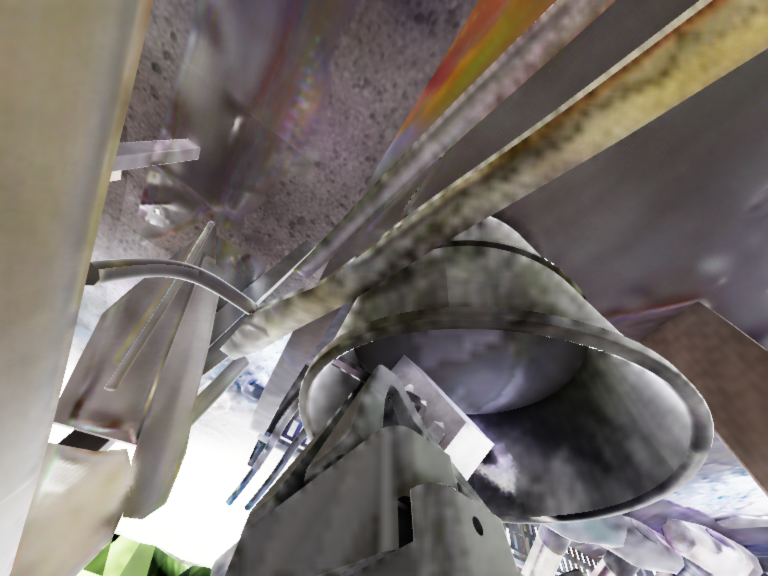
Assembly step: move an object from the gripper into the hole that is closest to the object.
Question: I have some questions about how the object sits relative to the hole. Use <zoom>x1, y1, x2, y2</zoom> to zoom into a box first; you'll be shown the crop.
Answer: <zoom>360, 350, 480, 470</zoom>
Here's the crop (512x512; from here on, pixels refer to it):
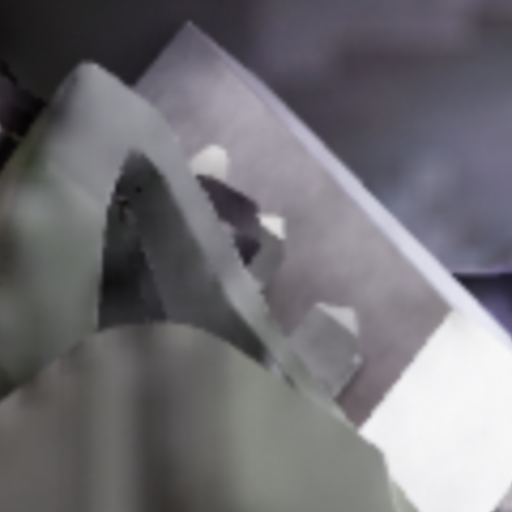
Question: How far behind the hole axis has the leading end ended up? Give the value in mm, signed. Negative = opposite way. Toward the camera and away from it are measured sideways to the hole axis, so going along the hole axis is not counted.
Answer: -8
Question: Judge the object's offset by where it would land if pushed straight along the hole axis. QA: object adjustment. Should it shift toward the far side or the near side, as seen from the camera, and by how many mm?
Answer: Far side, 8 mm
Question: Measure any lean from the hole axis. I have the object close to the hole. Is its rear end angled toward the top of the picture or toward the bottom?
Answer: Bottom
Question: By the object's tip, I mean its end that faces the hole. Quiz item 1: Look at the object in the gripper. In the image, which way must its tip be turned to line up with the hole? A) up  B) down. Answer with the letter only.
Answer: B
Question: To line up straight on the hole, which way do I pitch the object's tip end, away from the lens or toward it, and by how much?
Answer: Toward the lens, 5°
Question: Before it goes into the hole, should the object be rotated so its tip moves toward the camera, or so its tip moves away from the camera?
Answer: It should be rotated so its tip moves toward the camera.
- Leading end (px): (232, 240)
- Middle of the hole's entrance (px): (251, 256)
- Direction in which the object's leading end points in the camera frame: [0.74, 0.57, 0.35]
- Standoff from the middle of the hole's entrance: 9 mm
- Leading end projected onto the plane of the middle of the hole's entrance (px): (280, 277)
